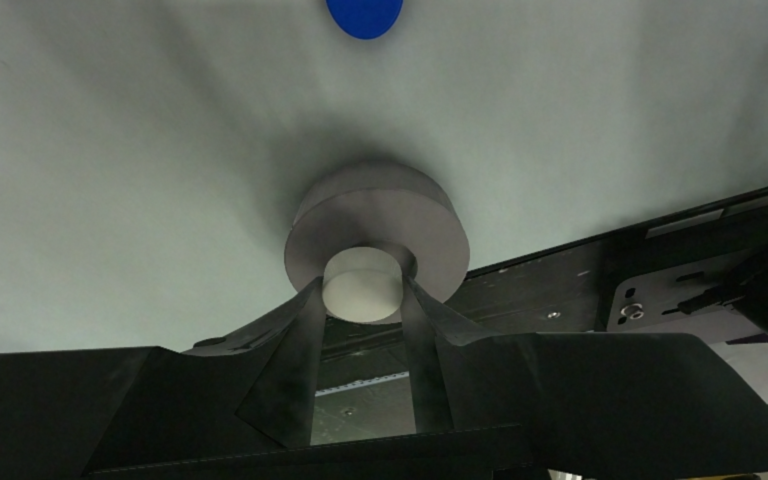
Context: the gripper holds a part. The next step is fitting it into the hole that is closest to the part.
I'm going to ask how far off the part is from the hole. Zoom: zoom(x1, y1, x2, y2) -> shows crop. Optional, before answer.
zoom(280, 170, 460, 350)
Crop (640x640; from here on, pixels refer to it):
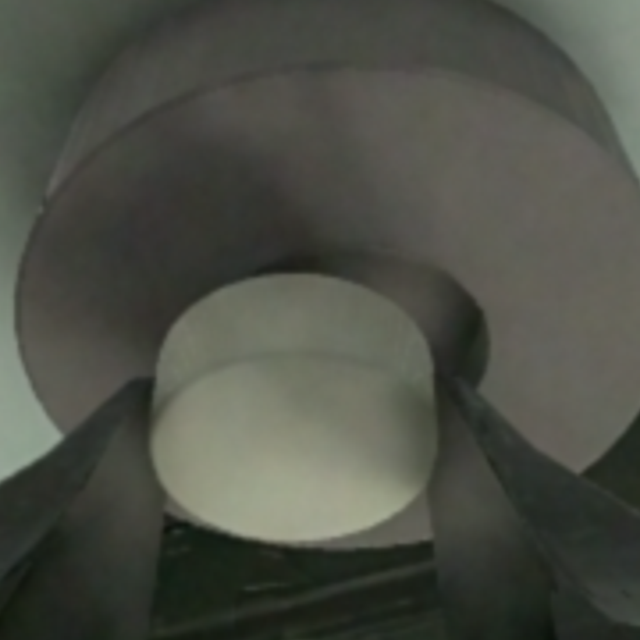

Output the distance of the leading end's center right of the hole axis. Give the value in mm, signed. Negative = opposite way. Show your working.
Leading end at (296, 378), hole at (348, 357)
Gap along the axis ≈ 7.1 mm
Pushed straight in, it lands at (297, 346)
Its miss has a component of 51.4 px left
Scale that way ≈ 6.1 px/mm
Offset = 51.4 / 6.1 = 8.4 mm
So: -8.4

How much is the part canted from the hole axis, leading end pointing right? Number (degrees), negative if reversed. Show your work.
Leading end at (296, 378)
10 mm back along its center line: (295, 426)
If it were straight, that would be at (294, 426)
The difference has a component of 0.5 px right
At about 6.73 px/mm, that's 0.5 / 6.73 = 0.1 mm
Its tail end leans asin(0.1 / 10) = 1° that way, so its leading end points left
So: -1

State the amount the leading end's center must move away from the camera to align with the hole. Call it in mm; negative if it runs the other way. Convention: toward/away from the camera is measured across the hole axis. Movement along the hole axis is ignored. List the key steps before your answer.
Leading end at (296, 378), hole at (348, 357)
Gap along the axis ≈ 7.1 mm
Pushed straight in, it lands at (297, 346)
Its miss has a component of 10.5 px towards the camera
Scale that way ≈ 4.41 px/mm
Offset = 10.5 / 4.41 = 2.4 mm
So: 2.4

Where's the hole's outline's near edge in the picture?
(351, 244)

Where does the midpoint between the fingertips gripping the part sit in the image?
(294, 375)

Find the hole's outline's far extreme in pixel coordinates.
(346, 450)

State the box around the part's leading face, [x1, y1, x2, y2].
[158, 272, 432, 466]

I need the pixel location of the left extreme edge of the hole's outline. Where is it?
(206, 357)

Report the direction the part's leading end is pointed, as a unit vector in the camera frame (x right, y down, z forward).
[-0.04, -0.61, 0.79]

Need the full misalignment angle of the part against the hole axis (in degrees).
0°
